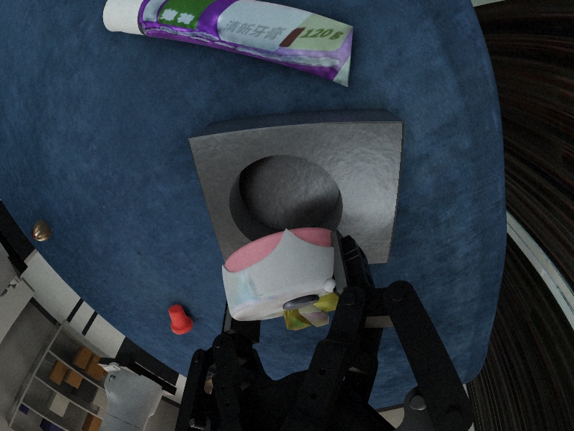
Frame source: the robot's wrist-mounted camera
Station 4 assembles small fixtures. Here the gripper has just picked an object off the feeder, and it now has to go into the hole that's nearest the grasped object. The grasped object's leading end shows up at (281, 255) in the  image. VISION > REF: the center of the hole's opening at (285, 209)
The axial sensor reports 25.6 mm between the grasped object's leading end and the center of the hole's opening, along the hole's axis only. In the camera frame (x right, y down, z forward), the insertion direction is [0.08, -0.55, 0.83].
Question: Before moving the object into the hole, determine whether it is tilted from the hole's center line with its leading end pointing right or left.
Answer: left
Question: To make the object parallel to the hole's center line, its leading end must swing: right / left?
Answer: right
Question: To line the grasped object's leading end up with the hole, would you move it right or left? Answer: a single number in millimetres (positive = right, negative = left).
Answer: -2
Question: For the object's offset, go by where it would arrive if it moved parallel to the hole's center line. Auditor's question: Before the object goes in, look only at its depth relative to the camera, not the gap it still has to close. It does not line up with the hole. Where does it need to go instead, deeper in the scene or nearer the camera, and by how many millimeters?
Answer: Nearer the camera, 15 mm
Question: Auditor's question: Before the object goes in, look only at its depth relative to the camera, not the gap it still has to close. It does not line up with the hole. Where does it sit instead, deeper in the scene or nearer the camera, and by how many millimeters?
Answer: Deeper in the scene, 15 mm
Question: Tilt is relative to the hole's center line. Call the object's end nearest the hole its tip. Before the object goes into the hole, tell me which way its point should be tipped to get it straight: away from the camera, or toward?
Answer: Away
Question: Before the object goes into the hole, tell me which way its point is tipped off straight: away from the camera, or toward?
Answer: Toward
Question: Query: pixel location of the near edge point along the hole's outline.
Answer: (293, 155)
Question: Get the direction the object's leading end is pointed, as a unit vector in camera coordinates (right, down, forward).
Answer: [-0.27, -0.84, 0.47]
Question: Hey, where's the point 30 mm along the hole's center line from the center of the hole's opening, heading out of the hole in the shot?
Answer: (279, 239)
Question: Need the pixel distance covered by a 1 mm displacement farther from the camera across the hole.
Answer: 1.4
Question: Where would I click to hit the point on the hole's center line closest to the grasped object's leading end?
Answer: (280, 234)
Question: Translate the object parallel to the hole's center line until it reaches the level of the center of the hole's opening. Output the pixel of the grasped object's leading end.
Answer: (285, 229)
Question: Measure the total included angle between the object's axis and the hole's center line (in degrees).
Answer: 33.9 deg
